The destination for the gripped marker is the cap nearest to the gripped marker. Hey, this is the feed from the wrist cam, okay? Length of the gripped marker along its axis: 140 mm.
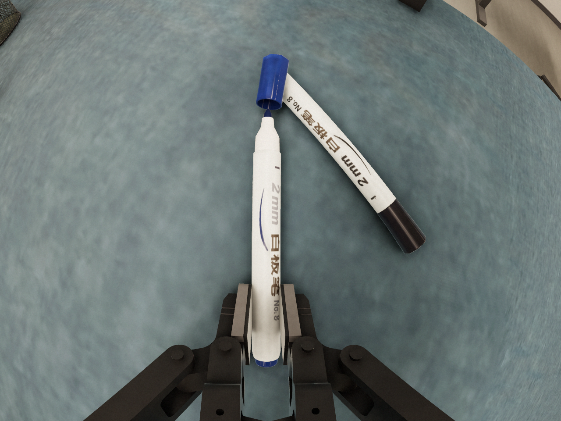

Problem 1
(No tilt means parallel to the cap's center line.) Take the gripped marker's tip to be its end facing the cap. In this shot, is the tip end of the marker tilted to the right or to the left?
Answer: It's tilted to the left.
